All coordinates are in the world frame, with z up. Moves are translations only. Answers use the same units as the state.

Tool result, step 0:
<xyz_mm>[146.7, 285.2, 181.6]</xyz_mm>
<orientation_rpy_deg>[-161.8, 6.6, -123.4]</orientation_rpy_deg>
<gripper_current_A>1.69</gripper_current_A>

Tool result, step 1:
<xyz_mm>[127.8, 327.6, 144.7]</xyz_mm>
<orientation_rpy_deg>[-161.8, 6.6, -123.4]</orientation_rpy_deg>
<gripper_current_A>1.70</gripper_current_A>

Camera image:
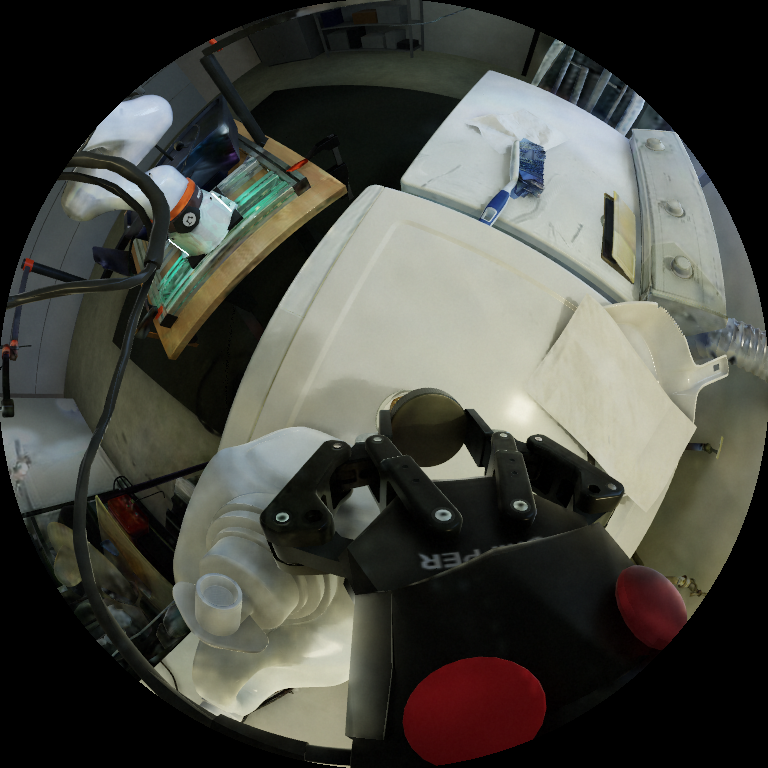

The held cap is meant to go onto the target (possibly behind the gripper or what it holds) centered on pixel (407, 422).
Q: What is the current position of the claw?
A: [127.8, 327.6, 144.7]
